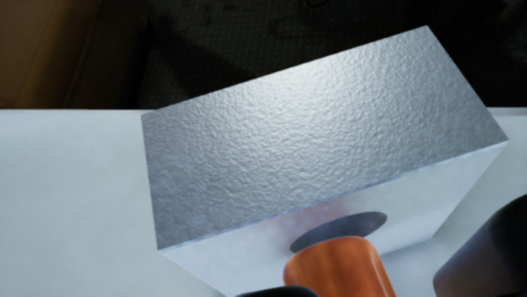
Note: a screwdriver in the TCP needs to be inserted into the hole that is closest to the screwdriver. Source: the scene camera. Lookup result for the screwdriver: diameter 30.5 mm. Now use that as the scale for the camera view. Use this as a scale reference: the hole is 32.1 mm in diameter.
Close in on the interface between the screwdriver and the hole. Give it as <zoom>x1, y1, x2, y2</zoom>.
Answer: <zoom>240, 97, 440, 297</zoom>
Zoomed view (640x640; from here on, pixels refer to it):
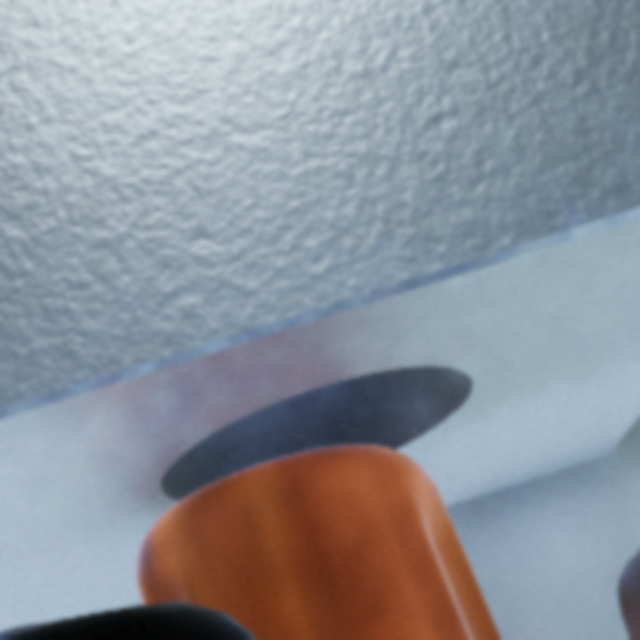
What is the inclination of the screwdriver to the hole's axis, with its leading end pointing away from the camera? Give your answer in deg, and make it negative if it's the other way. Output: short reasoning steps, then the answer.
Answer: If it were straight, the screwdriver would be seen about 77° from end-on
It's seen about 76° from end-on
Its back end leans 77 - 76 = 1° closer to the camera, so its leading end points farther from the camera
Answer: 1
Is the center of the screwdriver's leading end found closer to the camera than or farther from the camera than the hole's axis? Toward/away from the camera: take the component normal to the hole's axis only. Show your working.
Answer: Leading end at [270, 493], hole at [316, 440]
Gap along the axis ≈ 2.9 mm
Pushed straight in, it lands at [260, 465]
Its miss has a component of 5.1 px farther from the camera
Scale that way ≈ 2.68 px/mm
Offset = 5.1 / 2.68 = 1.9 mm
Answer: farther
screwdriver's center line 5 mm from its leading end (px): [287, 542]
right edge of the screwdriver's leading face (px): [403, 447]
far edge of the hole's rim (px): [327, 478]
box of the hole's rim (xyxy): [161, 366, 471, 503]
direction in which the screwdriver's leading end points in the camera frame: [-0.26, -0.82, 0.52]
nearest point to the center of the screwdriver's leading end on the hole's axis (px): [327, 468]
